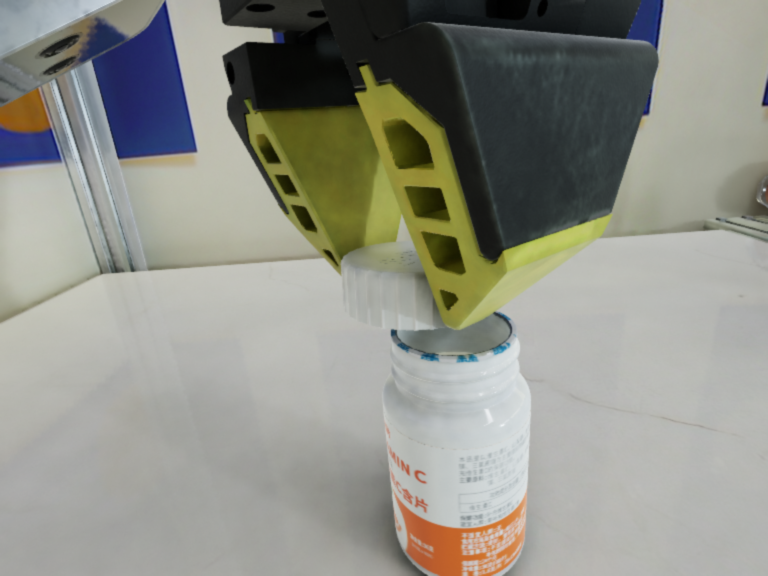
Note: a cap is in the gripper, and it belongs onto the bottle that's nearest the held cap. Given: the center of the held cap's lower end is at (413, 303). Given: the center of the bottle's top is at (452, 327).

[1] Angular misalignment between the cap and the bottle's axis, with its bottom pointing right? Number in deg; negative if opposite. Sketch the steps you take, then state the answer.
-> Bottom at (413, 303)
10 mm back along its center line: (412, 271)
If it were straight, that would be at (411, 272)
The difference has a component of 1.3 px right
At about 3.39 px/mm, that's 1.3 / 3.39 = 0.4 mm
Its rear end leans asin(0.4 / 10) = 2° that way, so its bottom points left
=> -2
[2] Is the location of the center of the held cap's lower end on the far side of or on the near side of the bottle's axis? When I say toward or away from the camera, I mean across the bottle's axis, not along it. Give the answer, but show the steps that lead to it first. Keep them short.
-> Bottom at (413, 303), bottle at (452, 327)
Gap along the axis ≈ 4.2 mm
Pushed straight on, it lands at (413, 315)
Its miss has a component of 12.5 px to the far side
Scale that way ≈ 1.43 px/mm
Offset = 12.5 / 1.43 = 8.7 mm
=> Far side
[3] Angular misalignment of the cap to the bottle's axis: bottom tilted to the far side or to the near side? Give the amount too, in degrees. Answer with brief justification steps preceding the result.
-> Bottom at (413, 303)
10 mm back along its center line: (412, 271)
If it were straight, that would be at (411, 272)
The difference has a component of 0.5 px to the far side
At about 1.07 px/mm, that's 0.5 / 1.07 = 0.5 mm
Its rear end leans asin(0.5 / 10) = 3° that way, so its bottom points to the near side
=> Near side, 3°
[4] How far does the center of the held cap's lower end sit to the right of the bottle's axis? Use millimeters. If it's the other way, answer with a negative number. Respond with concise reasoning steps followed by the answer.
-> Bottom at (413, 303), bottle at (452, 327)
Gap along the axis ≈ 4.2 mm
Pushed straight on, it lands at (413, 315)
Its miss has a component of 37.8 px left
Scale that way ≈ 3.4 px/mm
Offset = 37.8 / 3.4 = 11.1 mm
=> -11.1
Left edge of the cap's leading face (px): (344, 303)
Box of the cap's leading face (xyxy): [343, 282, 484, 331]
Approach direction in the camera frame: [0.08, 0.94, 0.34]
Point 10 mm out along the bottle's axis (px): (451, 294)
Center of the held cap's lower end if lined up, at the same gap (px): (451, 313)
